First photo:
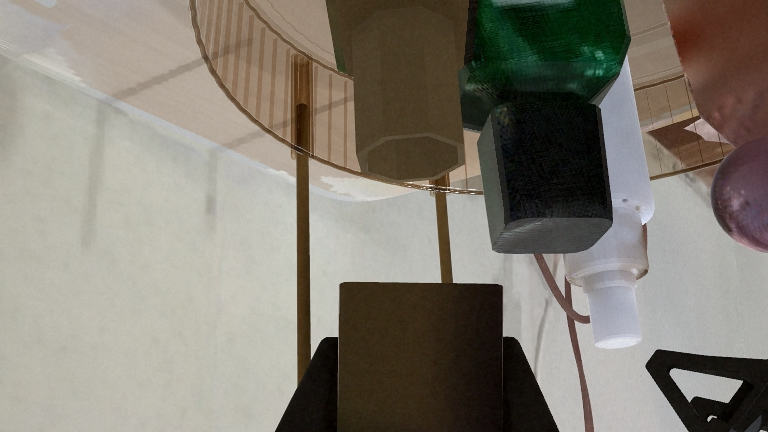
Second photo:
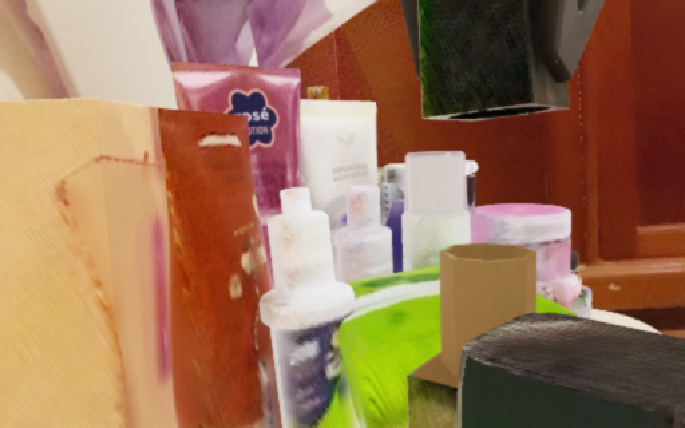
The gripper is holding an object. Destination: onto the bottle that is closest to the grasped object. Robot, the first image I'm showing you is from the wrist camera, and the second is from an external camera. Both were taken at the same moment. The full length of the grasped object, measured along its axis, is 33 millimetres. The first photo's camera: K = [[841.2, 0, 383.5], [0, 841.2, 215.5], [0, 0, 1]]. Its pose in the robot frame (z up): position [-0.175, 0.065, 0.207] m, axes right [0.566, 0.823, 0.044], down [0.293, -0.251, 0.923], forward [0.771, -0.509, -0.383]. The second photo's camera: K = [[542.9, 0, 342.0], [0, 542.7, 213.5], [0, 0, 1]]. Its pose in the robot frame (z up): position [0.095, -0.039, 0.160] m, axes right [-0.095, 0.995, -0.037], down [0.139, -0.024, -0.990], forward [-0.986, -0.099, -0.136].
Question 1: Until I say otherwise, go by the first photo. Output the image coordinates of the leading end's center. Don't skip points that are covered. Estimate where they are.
[420, 310]
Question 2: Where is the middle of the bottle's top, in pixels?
[411, 159]
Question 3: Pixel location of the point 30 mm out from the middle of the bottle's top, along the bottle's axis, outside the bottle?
[420, 299]
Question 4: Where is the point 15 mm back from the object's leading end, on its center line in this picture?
[419, 392]
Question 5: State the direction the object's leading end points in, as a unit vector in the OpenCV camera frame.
[0.02, -0.92, 0.40]
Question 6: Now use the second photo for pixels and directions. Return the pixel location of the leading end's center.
[497, 113]
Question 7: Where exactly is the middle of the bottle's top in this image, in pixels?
[487, 251]
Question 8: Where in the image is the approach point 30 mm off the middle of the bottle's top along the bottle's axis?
[487, 130]
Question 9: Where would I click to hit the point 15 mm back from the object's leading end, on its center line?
[494, 53]
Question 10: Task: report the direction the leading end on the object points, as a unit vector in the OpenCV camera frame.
[0.08, 0.99, 0.08]
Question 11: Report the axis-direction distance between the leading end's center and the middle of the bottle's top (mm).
34.3
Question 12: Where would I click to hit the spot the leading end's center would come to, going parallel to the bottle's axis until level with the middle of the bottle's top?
[497, 246]
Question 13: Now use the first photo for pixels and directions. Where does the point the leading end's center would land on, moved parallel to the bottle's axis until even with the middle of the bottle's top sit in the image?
[409, 142]
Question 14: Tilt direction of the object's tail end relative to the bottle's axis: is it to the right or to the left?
Left
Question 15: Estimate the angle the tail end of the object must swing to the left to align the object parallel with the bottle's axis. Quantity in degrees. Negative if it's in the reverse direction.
-4
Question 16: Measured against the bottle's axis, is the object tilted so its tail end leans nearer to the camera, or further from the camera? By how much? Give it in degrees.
1° nearer
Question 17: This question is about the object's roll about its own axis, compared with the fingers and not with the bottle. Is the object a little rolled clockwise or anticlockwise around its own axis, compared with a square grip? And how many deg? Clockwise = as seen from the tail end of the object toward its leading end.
2° clockwise
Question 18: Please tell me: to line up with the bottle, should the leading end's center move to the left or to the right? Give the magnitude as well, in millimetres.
0.1 mm right
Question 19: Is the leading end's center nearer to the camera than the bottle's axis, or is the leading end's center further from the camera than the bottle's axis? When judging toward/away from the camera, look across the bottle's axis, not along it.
Nearer
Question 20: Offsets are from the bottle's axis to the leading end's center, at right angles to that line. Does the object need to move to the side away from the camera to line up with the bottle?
Yes
